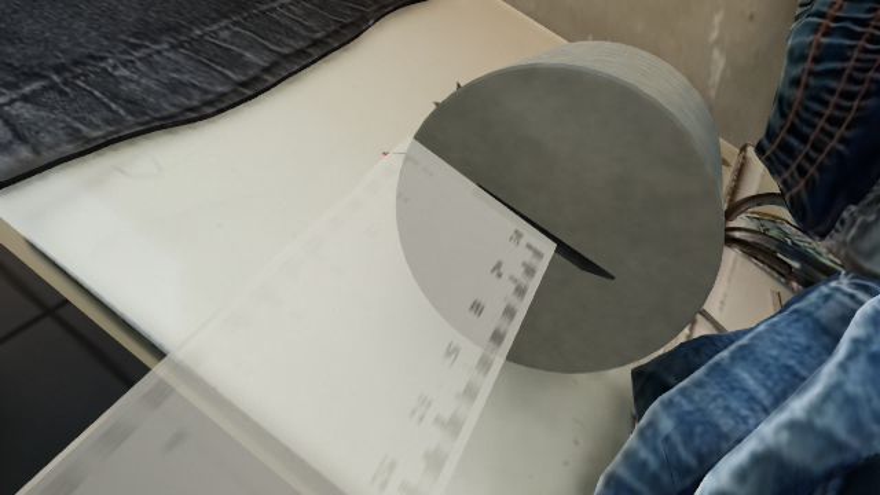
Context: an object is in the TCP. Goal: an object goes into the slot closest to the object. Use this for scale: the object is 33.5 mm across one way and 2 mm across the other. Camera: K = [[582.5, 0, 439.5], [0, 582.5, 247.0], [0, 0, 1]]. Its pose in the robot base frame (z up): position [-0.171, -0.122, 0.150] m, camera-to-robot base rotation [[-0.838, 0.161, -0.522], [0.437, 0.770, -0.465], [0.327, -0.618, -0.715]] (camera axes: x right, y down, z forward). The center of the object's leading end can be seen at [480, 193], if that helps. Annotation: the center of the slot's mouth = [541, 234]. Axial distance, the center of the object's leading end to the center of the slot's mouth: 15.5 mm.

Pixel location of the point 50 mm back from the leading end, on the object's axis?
[336, 391]
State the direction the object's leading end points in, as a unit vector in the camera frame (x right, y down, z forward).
[0.39, -0.54, 0.74]
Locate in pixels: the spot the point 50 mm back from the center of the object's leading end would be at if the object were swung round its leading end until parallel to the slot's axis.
[329, 330]
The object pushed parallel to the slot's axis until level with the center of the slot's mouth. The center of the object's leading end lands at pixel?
[505, 170]
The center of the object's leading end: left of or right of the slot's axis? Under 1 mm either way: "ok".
Left
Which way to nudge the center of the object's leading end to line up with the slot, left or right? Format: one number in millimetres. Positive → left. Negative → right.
-8.4
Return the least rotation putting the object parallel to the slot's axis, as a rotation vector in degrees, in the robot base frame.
[6, -8, -4]
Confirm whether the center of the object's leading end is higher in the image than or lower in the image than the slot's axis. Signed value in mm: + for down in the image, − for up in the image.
-12.9
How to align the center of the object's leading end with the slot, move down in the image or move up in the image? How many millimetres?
Down, 12.9 mm
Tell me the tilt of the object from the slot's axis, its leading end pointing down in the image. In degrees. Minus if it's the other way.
-10
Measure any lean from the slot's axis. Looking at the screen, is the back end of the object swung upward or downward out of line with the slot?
downward
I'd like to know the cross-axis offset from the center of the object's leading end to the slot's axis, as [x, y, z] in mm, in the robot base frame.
[-5.6, 12.4, -7.2]
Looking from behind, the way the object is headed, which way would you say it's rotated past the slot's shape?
Clockwise.
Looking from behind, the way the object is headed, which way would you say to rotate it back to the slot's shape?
Counterclockwise.
